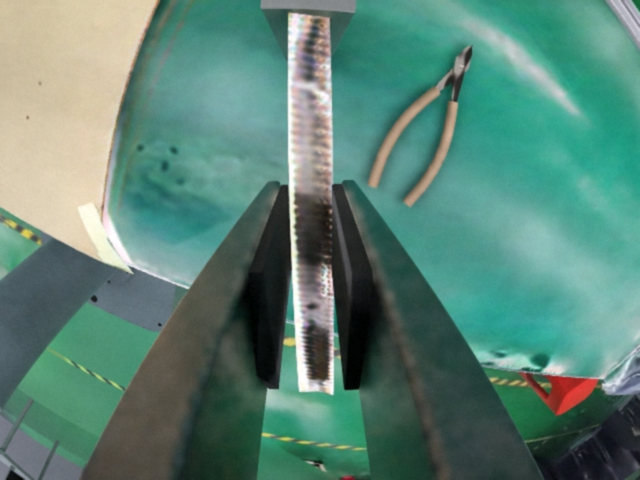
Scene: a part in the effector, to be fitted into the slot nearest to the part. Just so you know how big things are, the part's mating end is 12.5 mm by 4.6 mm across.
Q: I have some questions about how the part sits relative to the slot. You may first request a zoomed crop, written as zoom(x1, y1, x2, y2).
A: zoom(200, 0, 390, 190)
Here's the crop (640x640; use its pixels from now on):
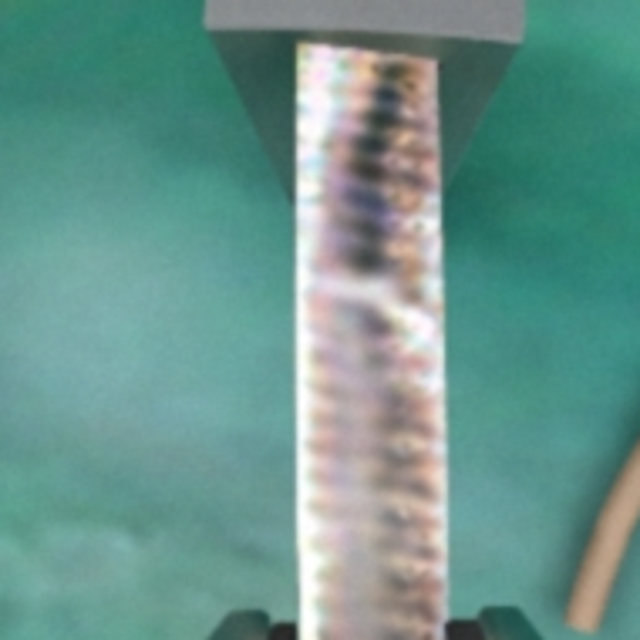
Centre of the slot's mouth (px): [369, 66]
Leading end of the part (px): [365, 52]
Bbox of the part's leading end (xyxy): [296, 42, 436, 63]
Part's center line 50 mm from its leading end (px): [367, 593]

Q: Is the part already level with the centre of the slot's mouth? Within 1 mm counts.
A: Yes
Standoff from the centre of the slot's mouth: 0.9 mm
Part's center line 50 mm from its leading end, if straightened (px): [336, 583]
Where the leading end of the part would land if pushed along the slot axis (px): [366, 43]

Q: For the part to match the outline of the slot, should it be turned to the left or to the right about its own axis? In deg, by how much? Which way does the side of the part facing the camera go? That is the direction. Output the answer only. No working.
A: Left, 4.8 deg

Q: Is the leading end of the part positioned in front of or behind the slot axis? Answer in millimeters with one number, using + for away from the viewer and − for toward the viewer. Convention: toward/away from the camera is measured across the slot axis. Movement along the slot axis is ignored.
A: -7.5

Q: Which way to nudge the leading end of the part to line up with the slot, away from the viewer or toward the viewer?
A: Away

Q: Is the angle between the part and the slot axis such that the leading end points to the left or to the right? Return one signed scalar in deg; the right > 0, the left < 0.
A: -3.2

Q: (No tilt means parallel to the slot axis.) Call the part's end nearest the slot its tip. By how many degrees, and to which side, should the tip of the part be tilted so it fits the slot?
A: 3.2° to the right

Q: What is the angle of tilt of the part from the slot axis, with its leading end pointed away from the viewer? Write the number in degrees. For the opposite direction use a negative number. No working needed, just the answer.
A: 5.7

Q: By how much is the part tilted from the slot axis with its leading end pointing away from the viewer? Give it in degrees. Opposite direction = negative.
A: 5.7
